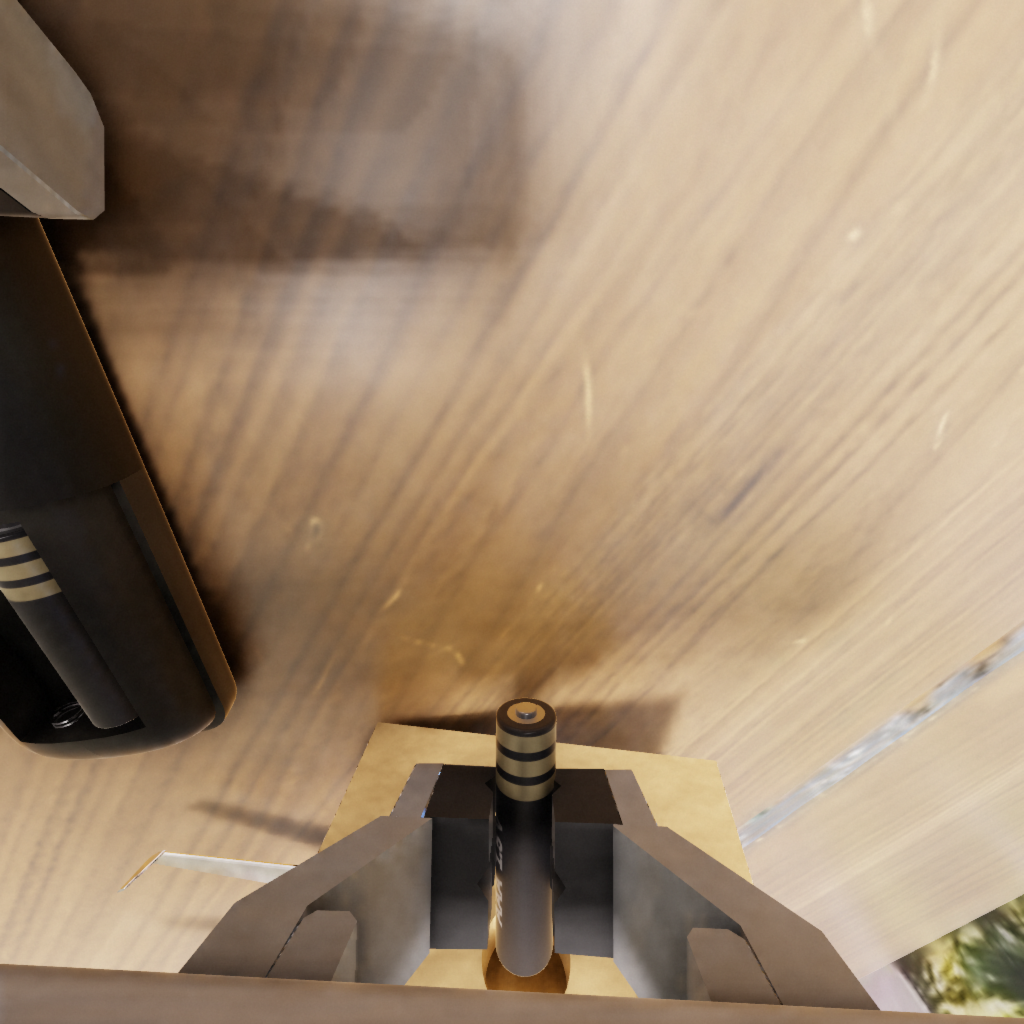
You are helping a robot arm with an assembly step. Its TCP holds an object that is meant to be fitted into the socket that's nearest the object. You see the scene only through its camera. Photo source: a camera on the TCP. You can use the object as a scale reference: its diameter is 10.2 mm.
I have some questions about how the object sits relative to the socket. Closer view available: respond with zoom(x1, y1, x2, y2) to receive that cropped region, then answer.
zoom(230, 614, 640, 1024)
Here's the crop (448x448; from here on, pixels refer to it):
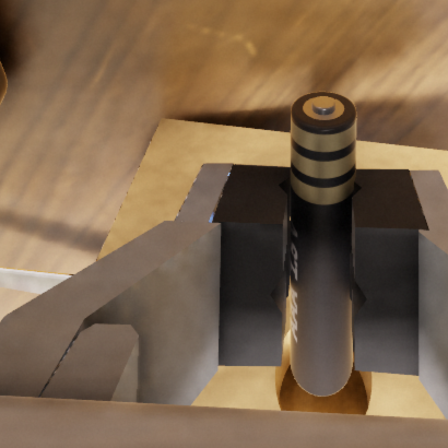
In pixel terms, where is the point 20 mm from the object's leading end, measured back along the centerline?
(322, 248)
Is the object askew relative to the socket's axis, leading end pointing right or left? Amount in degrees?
0°
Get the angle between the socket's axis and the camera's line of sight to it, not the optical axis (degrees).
16
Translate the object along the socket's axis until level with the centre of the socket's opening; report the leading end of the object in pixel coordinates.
(321, 370)
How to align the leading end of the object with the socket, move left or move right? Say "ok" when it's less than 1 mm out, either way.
ok
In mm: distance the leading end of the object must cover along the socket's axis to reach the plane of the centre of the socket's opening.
4 mm
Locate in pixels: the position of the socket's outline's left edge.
(275, 371)
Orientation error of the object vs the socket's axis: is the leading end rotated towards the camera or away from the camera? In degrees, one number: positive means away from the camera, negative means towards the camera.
-22
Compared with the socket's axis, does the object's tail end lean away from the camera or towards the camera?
Away
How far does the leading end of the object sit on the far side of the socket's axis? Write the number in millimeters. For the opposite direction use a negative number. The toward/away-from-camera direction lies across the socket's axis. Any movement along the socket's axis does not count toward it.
0
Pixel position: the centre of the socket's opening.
(323, 373)
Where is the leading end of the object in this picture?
(321, 361)
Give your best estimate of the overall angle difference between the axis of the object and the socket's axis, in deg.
22
